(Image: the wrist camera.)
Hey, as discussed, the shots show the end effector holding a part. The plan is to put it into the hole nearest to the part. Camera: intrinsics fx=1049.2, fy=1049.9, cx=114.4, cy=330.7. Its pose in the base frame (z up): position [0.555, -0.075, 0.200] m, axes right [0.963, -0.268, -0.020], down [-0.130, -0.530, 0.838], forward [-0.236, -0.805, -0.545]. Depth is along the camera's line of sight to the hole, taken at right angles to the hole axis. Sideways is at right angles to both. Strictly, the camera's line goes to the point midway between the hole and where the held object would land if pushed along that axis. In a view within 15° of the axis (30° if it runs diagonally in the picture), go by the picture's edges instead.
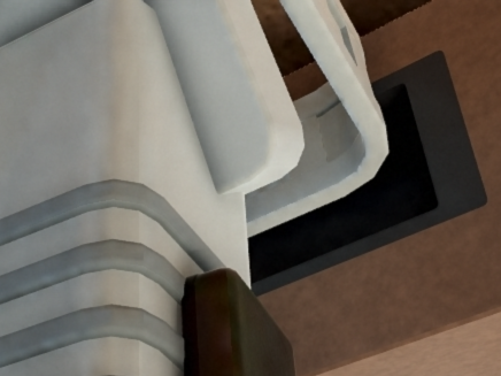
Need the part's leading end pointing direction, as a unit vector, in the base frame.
[0.28, -0.96, -0.01]

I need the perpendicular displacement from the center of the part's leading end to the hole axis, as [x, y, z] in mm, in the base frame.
[2.2, 0.0, 4.0]
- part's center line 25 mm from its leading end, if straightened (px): [157, 151]

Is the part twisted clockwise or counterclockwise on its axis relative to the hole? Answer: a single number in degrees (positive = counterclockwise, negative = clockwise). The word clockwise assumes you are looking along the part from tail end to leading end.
4

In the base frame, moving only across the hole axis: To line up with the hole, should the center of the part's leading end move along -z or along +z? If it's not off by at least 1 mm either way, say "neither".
+z

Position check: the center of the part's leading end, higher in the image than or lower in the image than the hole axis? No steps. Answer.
higher

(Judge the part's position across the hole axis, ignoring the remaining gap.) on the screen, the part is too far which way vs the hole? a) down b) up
b
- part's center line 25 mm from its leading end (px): [166, 127]
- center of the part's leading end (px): [224, 197]
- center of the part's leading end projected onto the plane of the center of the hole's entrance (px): [237, 206]
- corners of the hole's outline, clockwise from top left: [96, 229], [404, 81], [439, 207], [110, 341]
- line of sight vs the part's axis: 46°

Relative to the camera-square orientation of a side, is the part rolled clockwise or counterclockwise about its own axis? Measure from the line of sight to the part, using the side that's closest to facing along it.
clockwise

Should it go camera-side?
Yes.
